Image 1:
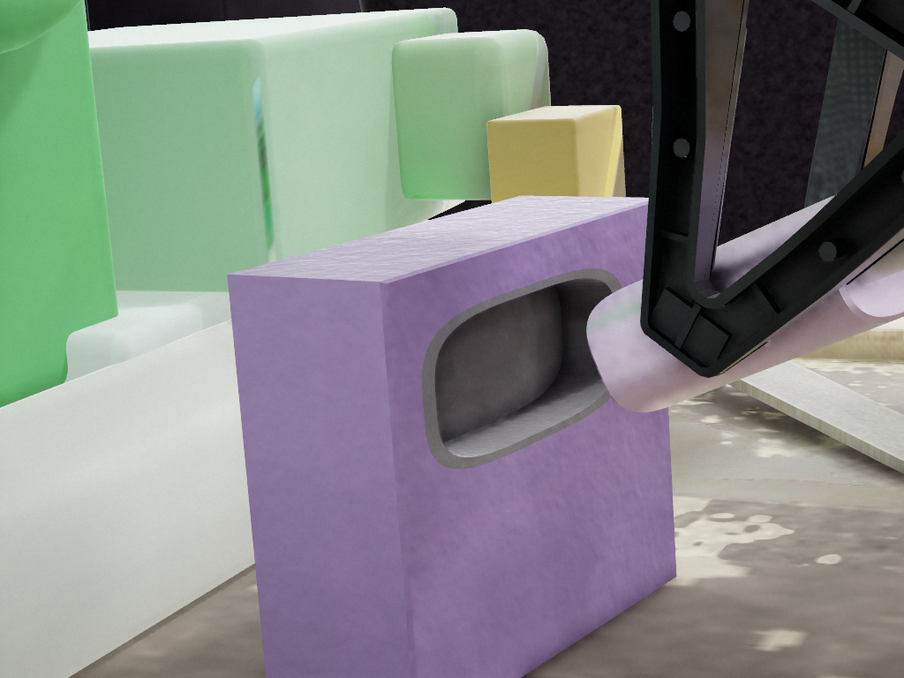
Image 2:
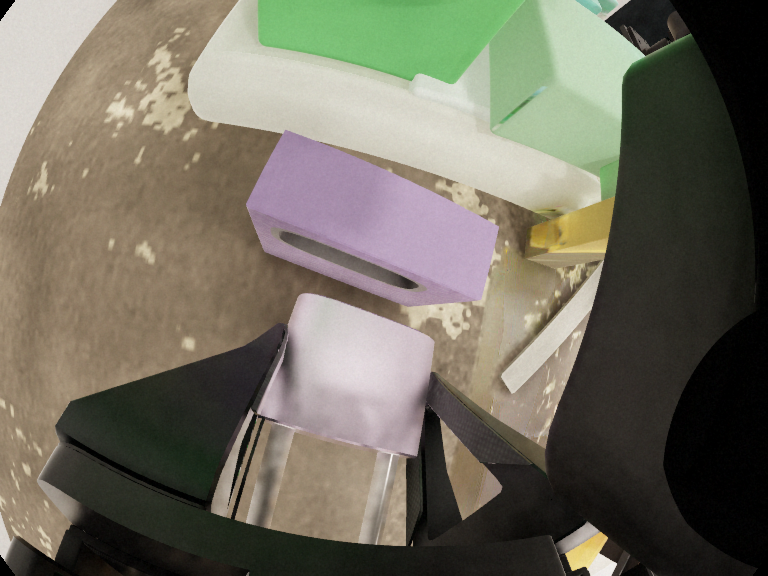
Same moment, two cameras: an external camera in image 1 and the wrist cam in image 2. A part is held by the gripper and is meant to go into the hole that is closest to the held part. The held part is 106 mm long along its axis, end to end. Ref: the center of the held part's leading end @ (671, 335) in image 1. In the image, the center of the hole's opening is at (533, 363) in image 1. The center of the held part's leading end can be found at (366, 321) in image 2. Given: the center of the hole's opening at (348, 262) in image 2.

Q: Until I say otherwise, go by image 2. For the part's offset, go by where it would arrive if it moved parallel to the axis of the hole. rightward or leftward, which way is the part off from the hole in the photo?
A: rightward
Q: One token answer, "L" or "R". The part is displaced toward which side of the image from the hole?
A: R
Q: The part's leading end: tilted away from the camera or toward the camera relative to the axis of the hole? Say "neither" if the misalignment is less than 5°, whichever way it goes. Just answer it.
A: Away
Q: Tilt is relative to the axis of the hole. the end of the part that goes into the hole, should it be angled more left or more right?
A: right
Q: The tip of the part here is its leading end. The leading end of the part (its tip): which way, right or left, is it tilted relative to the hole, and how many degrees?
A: Left, 3°
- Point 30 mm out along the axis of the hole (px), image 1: (693, 375)
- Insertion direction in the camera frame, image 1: [-0.82, -0.06, 0.57]
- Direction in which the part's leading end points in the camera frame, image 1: [-0.73, 0.33, 0.61]
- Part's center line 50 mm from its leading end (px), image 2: (334, 457)
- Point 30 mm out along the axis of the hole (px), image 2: (321, 337)
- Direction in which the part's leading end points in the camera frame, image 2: [0.19, -0.82, 0.53]
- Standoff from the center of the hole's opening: 19.0 mm
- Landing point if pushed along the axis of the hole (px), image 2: (383, 273)
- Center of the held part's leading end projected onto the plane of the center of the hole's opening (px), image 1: (574, 329)
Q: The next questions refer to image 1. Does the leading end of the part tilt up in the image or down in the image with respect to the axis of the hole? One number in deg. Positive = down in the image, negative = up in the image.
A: 22
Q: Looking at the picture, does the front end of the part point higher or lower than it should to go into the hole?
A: lower
